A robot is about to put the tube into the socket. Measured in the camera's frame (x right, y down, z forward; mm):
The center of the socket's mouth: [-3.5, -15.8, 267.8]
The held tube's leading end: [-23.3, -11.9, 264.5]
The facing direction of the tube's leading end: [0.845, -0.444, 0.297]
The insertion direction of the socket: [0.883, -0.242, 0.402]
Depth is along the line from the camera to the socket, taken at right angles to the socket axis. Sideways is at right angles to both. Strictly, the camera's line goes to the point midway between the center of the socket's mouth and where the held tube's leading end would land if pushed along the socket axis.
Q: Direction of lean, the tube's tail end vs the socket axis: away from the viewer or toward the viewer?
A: Away
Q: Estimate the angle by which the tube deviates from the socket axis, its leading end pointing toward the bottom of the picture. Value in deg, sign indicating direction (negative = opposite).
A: -12
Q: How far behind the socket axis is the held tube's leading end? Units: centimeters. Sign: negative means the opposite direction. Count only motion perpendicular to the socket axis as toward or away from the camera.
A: 0.5
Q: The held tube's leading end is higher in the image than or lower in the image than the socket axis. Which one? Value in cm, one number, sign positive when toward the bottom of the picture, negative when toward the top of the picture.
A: -0.1
